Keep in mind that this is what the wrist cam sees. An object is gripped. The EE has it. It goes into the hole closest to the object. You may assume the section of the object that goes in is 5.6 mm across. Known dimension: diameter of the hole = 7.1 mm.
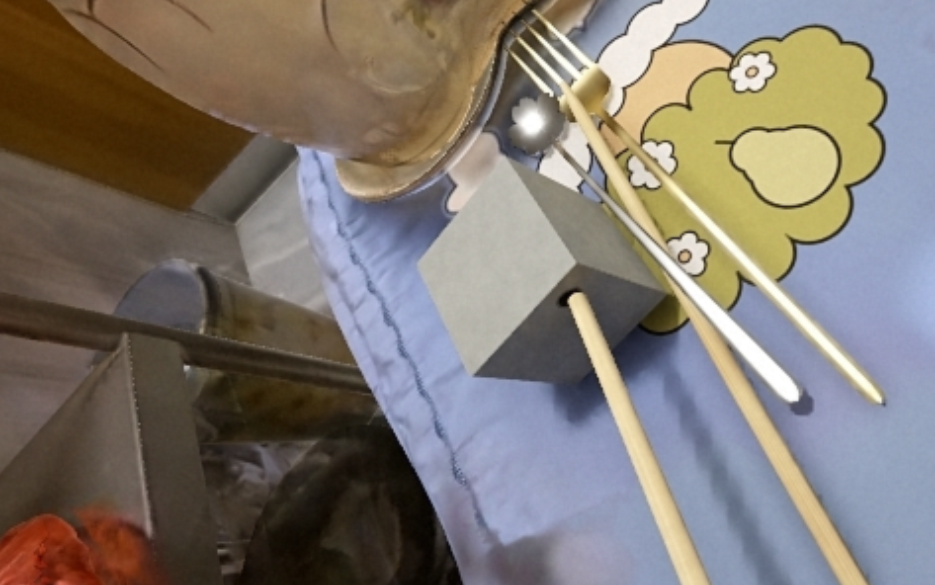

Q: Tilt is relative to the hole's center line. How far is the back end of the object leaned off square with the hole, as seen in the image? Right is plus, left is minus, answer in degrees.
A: -9°
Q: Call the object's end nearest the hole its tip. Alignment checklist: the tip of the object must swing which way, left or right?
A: left
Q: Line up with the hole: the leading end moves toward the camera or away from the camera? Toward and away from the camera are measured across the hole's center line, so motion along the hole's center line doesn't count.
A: Away
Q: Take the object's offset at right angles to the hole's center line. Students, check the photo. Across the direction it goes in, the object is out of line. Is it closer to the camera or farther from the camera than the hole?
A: Closer
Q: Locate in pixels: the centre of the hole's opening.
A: (569, 297)
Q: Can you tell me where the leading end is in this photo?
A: (576, 296)
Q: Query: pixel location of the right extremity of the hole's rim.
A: (579, 291)
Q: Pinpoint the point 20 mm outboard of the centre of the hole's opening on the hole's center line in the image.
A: (602, 349)
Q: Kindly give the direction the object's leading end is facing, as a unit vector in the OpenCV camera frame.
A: [-0.37, -0.76, 0.53]
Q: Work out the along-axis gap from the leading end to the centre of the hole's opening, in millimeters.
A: 3 mm
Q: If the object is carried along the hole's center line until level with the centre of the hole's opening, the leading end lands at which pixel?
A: (571, 289)
